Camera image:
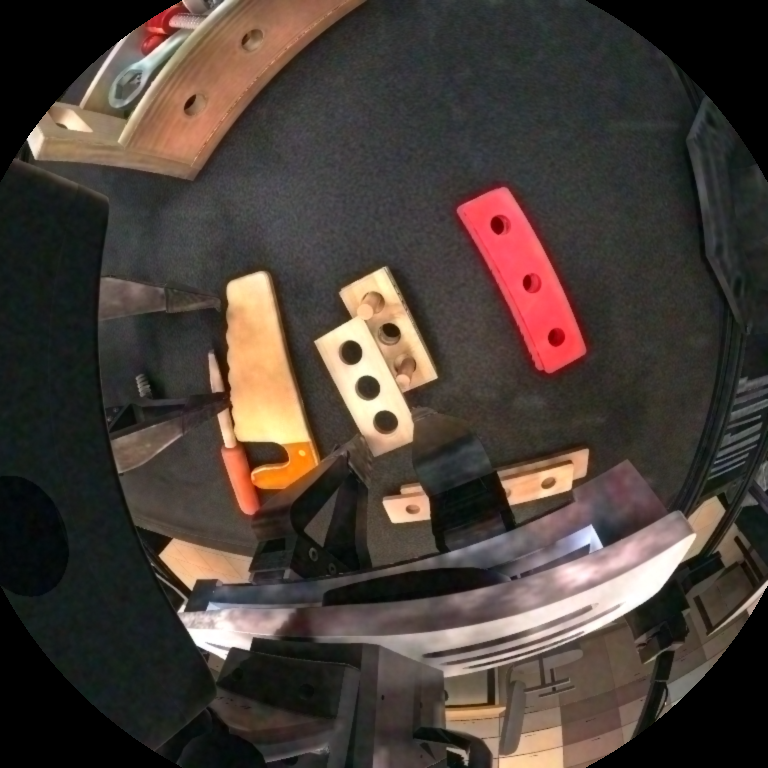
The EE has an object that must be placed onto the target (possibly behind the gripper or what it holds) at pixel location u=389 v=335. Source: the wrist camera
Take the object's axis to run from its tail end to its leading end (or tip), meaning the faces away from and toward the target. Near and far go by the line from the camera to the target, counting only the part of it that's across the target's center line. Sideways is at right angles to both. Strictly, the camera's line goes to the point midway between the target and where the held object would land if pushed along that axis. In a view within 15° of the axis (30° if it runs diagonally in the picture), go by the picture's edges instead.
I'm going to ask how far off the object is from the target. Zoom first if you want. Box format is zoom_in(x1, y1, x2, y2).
zoom_in(170, 200, 510, 540)
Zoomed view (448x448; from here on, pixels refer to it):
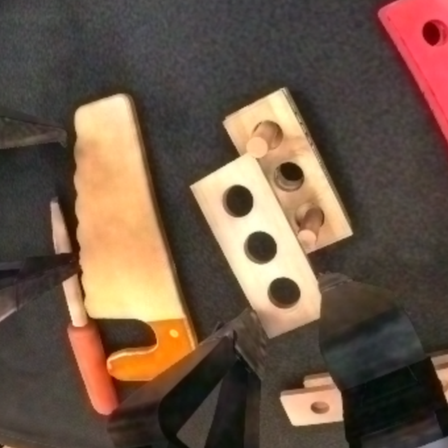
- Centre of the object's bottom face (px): (263, 246)
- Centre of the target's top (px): (288, 178)
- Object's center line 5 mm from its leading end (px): (260, 249)
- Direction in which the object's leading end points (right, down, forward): [0.18, -0.19, 0.97]
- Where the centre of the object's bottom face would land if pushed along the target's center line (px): (272, 227)
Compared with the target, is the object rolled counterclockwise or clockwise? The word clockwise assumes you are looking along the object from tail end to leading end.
Counterclockwise
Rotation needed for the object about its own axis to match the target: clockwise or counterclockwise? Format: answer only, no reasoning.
Clockwise
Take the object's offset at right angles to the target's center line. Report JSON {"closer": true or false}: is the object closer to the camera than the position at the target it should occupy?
{"closer": false}
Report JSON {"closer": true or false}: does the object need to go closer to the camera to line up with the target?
{"closer": true}
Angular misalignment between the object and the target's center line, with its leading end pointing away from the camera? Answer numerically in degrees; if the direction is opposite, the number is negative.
10
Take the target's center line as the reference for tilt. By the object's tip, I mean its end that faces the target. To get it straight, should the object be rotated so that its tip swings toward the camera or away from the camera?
Toward the camera
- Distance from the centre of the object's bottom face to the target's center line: 23.8 mm
